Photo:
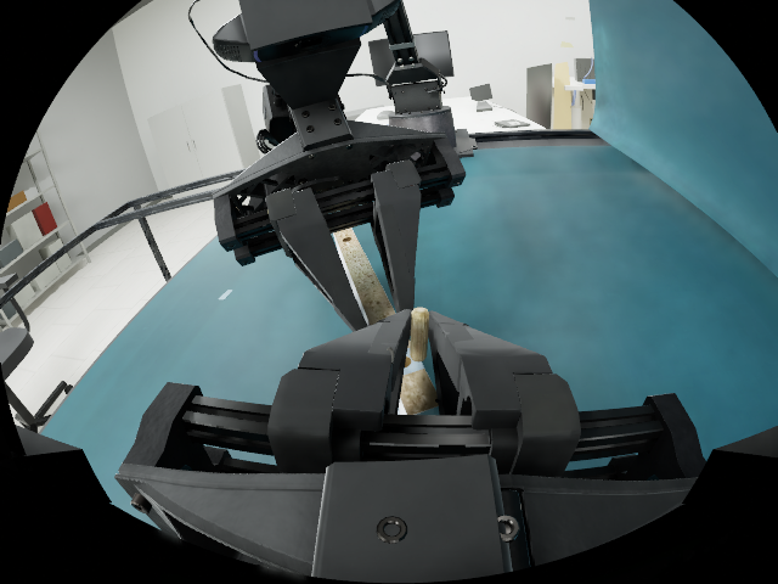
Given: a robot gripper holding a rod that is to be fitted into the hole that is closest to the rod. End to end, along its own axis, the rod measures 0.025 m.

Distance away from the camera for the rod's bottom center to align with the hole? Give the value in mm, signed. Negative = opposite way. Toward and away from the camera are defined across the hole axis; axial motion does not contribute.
4
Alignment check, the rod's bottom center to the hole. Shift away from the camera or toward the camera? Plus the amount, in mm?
away, 4 mm
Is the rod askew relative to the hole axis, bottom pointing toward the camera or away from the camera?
toward
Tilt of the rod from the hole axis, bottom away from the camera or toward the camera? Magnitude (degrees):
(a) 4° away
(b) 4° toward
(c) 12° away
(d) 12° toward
d
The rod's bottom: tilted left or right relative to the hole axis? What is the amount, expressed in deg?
left, 11°
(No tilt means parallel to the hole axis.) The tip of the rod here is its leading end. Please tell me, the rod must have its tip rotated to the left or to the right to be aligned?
To the right.
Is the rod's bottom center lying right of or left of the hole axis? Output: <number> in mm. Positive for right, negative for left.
7
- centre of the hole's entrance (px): (403, 362)
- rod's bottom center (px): (418, 358)
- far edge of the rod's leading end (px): (416, 354)
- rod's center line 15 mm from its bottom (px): (419, 329)
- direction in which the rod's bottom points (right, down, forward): [-0.01, 0.93, 0.36]
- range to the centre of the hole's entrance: 18.3 cm
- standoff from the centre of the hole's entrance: 5 mm
